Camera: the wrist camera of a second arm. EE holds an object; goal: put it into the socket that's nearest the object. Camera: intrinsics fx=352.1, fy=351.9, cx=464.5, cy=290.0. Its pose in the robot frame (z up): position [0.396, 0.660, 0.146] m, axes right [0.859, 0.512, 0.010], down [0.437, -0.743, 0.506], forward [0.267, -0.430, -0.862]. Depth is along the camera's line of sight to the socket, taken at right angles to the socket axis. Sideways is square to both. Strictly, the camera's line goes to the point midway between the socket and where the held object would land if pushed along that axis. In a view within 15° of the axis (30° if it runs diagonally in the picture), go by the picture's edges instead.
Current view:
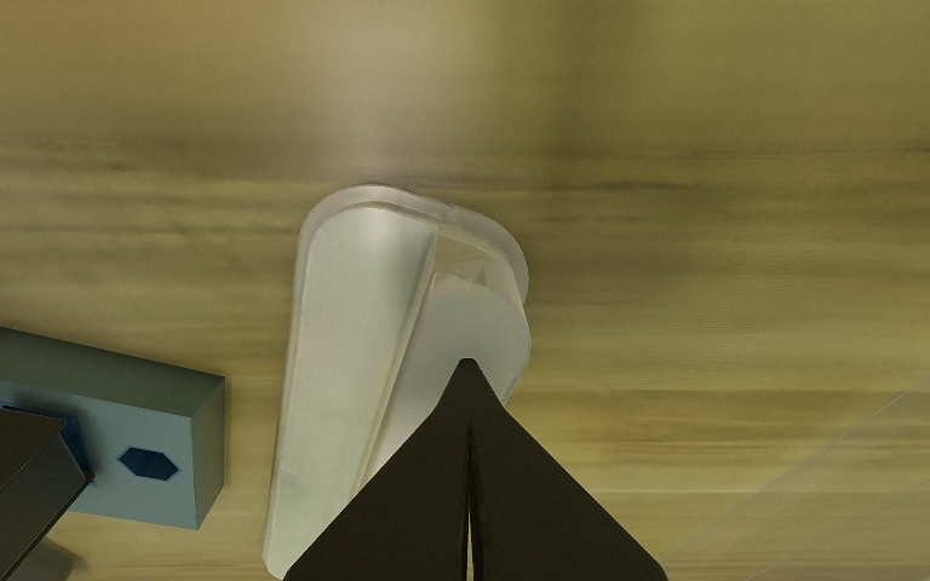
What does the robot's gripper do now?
Tilt the object's tail end 4 deg toward the top of the picture and 5 deg to the near side, pivoting on its leading end. Shift the object 1.5 mm toward the bottom of the picture and 9.8 mm to the far side. Then guide it straight in.
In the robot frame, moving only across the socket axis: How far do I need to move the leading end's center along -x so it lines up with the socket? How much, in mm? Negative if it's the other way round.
2.3
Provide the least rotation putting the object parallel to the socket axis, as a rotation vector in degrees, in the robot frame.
[-6, -2, 0]
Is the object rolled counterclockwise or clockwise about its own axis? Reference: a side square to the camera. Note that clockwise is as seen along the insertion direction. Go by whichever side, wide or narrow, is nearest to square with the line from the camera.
Counterclockwise
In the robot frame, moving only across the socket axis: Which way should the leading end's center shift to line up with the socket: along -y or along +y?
-y
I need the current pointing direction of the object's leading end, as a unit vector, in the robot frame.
[-0.03, 0.10, -0.99]
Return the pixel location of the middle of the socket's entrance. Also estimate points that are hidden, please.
x=51, y=447
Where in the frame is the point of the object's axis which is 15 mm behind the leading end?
x=16, y=476
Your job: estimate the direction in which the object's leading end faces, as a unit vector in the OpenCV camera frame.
[0.02, -0.59, 0.81]
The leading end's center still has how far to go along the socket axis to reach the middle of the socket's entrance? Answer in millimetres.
2.4 mm
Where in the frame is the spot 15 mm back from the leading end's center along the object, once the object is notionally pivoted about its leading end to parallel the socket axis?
x=15, y=474
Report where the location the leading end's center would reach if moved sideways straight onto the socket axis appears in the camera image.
x=46, y=452
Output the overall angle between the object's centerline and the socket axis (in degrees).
6 deg
